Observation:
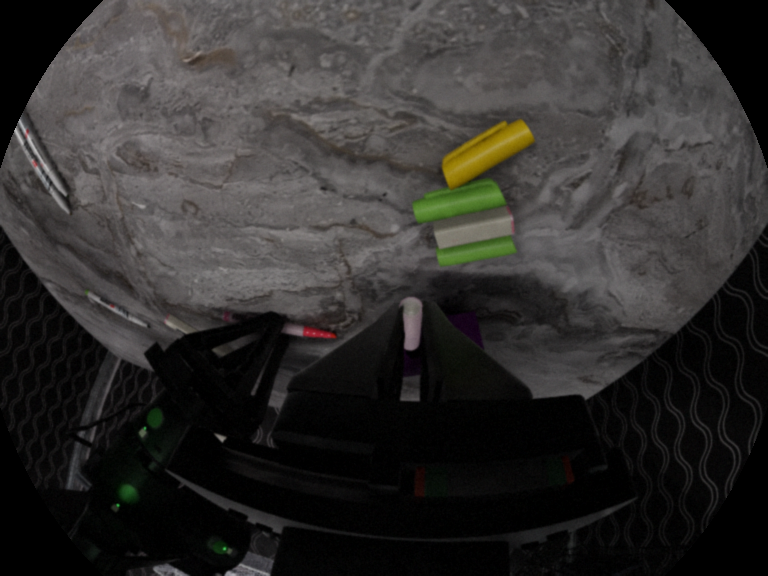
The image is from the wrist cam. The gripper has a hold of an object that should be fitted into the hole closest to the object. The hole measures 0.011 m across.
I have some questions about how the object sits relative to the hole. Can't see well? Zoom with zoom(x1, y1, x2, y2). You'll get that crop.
zoom(370, 280, 470, 380)
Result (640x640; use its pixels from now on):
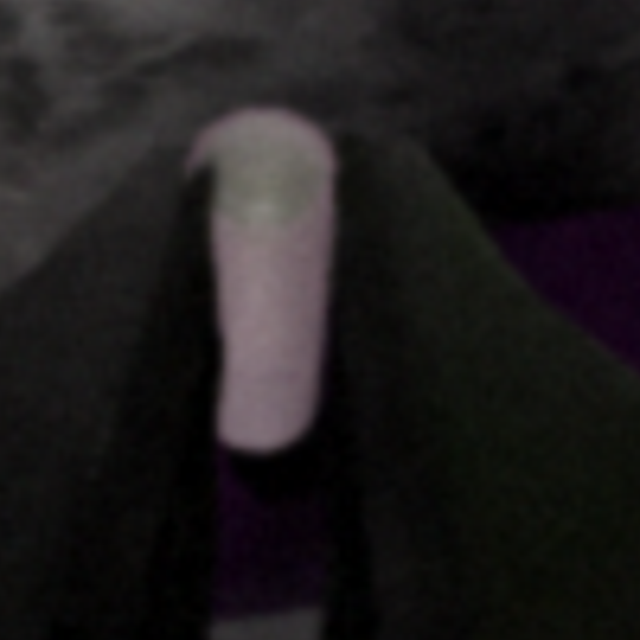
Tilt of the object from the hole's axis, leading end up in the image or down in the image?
Down
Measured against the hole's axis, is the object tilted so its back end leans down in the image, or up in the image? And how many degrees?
Up, 7.3°
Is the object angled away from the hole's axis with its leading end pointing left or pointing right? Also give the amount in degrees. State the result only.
Right, 0.1°
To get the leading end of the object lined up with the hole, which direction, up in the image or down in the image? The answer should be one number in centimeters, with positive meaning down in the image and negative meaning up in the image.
0.23
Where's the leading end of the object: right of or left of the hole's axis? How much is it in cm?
Left, 0.24 cm
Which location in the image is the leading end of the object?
(258, 396)
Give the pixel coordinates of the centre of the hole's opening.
(283, 442)
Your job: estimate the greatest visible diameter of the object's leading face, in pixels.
118 px
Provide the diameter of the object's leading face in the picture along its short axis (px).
108 px
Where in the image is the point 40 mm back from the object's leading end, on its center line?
(262, 178)
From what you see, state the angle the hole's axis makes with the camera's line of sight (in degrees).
12.9°
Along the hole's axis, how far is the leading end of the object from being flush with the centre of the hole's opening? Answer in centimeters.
Unclear when looking along the axis: roughly 0.00 to 1.70 cm. A side view would settle it.
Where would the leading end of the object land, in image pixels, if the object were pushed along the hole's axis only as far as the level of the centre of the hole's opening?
(257, 419)
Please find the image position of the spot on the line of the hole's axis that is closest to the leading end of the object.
(286, 421)
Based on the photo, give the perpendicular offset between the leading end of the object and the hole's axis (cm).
0.33 cm
